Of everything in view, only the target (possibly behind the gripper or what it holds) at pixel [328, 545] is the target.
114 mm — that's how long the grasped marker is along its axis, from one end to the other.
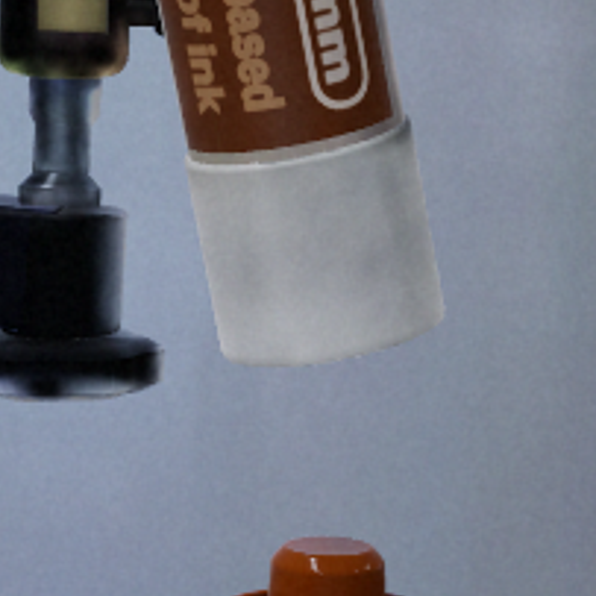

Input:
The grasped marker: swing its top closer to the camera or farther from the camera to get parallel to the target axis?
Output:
farther
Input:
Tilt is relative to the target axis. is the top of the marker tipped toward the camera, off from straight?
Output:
yes
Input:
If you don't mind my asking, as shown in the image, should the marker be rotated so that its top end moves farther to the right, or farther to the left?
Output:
Its top end should move 12° farther to the right.
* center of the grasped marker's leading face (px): (334, 334)
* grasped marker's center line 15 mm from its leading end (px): (299, 150)
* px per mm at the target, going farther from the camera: 2.8
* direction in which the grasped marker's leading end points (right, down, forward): [0.17, 0.94, 0.30]
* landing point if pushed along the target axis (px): (327, 544)
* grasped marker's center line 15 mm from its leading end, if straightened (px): (339, 145)
